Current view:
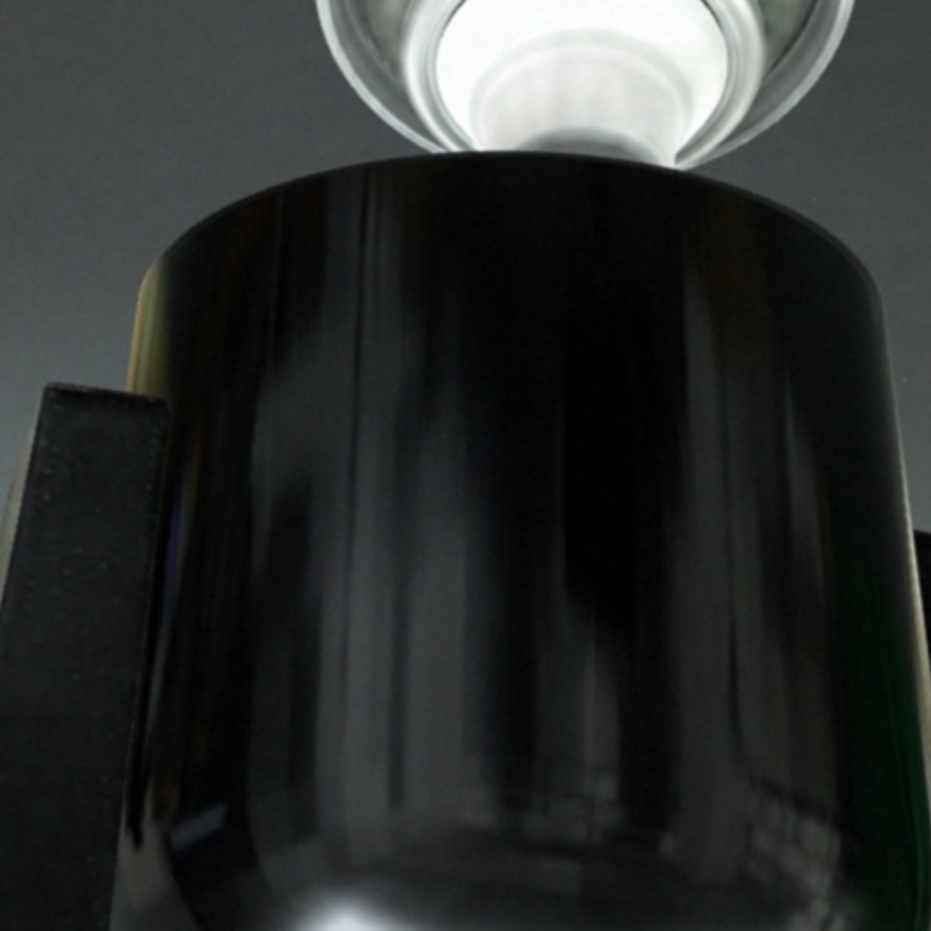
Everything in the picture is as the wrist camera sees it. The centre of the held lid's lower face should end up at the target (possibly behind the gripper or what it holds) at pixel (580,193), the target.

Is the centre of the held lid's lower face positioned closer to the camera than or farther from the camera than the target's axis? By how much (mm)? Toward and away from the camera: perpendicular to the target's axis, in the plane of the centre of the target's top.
closer, 3.6 mm
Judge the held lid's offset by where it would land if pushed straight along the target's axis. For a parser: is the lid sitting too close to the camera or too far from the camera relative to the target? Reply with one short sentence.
It is too close to the camera.
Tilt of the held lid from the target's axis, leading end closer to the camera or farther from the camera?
closer
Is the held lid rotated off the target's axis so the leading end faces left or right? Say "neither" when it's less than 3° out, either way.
neither
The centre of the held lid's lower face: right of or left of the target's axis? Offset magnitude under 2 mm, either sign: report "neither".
left
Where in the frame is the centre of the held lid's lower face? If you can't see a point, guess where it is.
(505, 347)
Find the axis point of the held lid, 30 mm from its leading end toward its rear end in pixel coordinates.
(500, 782)
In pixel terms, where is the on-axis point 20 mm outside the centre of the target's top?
(580, 392)
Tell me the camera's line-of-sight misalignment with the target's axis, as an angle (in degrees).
47°
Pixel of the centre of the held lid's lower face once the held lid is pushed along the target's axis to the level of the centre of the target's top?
(513, 162)
